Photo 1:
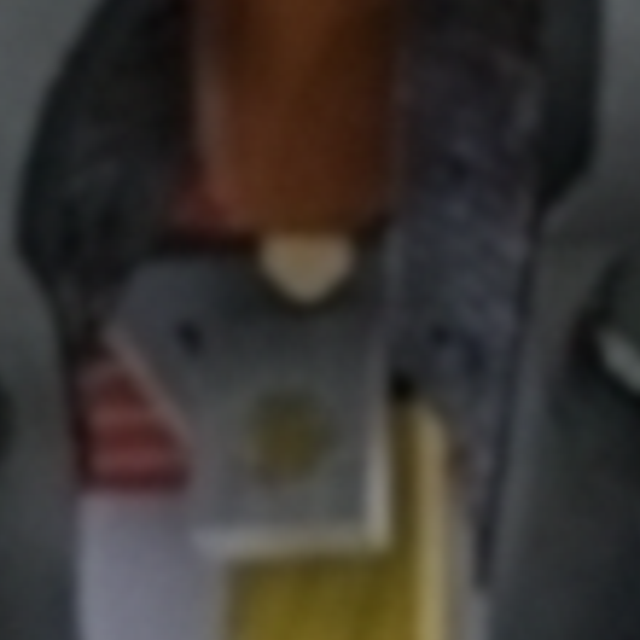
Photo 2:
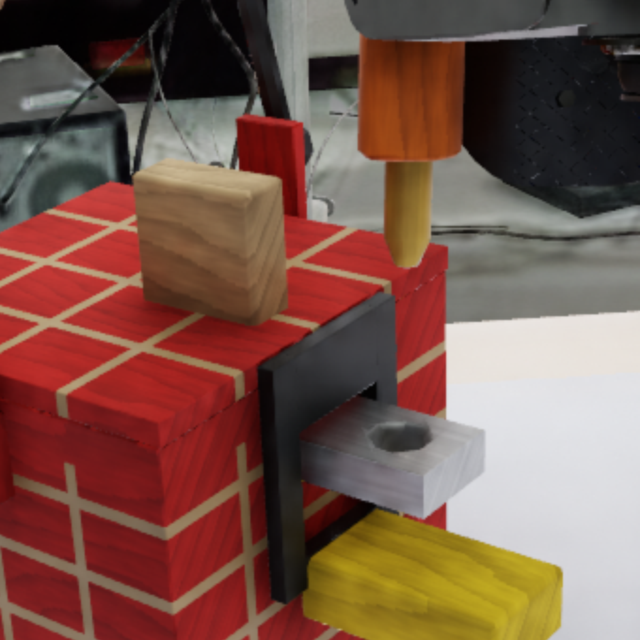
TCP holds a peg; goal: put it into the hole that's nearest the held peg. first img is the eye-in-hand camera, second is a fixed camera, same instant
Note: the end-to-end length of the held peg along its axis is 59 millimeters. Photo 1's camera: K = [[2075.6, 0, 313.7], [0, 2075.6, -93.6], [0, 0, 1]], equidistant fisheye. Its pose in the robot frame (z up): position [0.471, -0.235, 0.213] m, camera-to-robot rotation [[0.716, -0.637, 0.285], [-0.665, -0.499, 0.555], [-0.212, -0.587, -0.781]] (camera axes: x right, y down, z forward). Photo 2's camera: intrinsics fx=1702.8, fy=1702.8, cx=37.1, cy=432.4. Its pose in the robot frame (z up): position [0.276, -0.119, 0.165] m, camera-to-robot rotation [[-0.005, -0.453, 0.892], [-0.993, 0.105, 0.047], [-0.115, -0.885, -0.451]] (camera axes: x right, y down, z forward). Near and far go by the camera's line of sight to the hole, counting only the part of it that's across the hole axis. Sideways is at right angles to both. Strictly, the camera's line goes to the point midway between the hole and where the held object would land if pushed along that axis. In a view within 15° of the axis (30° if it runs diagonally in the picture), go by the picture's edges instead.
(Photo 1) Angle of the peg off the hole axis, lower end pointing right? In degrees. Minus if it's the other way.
-13
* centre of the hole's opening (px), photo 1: (280, 431)
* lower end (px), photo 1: (306, 280)
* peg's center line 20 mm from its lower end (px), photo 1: (304, 130)
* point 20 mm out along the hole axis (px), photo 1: (222, 336)
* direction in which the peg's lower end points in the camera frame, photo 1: [0.00, 0.66, 0.75]
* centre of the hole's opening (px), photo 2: (399, 436)
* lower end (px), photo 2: (406, 266)
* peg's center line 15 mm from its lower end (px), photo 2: (408, 157)
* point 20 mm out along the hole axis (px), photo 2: (396, 306)
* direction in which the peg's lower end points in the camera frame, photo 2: [0.03, 0.97, 0.26]
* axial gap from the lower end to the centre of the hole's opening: 22.6 mm
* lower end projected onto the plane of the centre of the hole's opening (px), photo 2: (409, 411)
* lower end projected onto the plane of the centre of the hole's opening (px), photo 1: (363, 393)
